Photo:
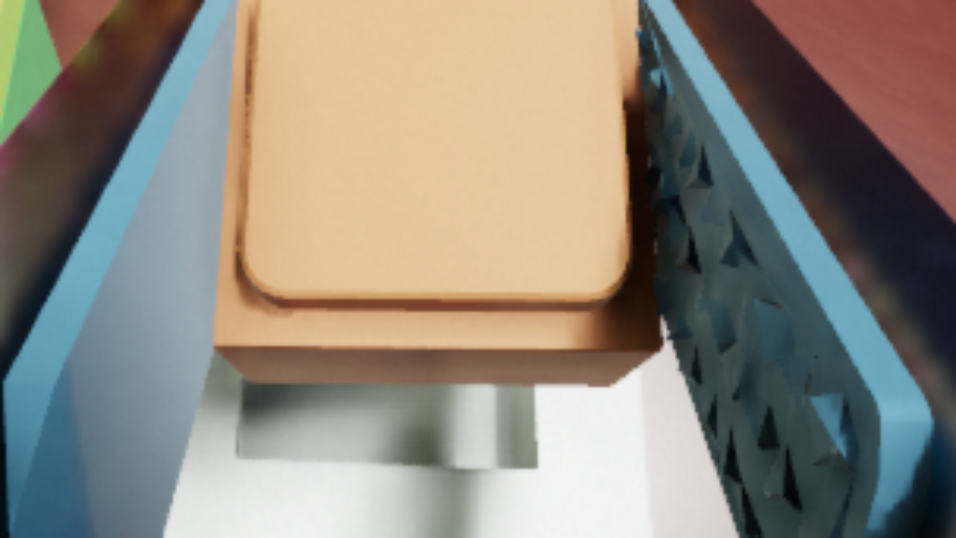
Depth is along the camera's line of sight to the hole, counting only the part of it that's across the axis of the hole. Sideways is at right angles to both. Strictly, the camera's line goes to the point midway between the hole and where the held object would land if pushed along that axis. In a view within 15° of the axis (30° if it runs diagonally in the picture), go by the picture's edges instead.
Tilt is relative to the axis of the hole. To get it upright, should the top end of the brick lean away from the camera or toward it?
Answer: away
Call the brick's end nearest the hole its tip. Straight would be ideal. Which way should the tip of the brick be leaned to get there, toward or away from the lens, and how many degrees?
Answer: Toward the lens, 7°
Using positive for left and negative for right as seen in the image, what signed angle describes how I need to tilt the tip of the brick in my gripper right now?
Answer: 5°
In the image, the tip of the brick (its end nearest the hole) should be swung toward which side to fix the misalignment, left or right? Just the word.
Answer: left
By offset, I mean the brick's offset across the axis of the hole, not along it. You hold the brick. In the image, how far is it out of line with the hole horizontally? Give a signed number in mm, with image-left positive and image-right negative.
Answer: +1 mm
